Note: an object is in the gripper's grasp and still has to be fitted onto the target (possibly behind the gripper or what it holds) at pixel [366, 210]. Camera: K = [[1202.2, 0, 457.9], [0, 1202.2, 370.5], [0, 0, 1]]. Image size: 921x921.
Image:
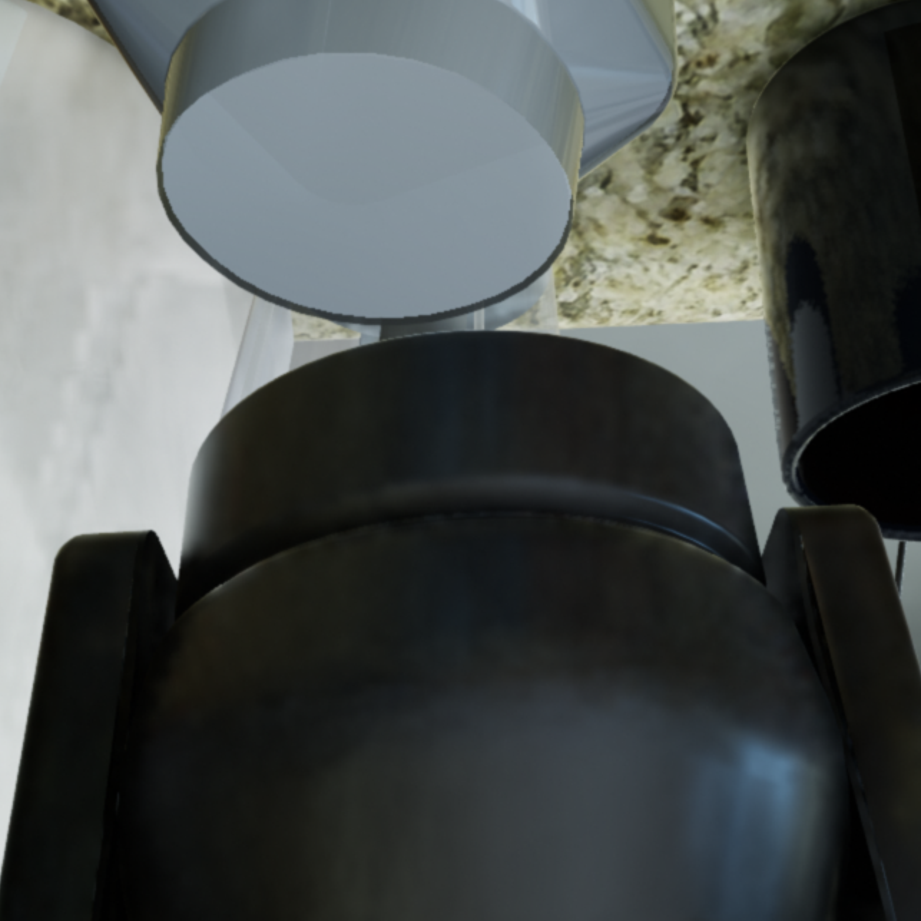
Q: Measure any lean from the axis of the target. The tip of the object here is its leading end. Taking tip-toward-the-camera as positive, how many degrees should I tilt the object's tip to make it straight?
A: 6 degrees

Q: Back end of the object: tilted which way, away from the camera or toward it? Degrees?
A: Toward the camera, 6°

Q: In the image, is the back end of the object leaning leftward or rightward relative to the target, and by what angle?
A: Rightward, 5°

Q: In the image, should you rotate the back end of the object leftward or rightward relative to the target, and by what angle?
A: Leftward, 5°

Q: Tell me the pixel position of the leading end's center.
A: (465, 494)

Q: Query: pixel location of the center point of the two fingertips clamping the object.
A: (467, 537)

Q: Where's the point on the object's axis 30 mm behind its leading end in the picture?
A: (485, 850)

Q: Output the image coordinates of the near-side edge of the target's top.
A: (369, 54)

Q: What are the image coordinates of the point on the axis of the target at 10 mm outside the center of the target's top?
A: (357, 290)

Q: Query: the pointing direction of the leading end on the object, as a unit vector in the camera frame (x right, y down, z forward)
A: [-0.05, -0.80, 0.60]

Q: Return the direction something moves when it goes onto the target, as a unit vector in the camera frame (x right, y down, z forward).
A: [0.05, -0.85, 0.53]

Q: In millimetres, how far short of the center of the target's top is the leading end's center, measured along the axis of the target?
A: 31.4 mm

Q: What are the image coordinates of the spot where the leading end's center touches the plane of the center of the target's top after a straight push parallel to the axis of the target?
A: (478, 214)
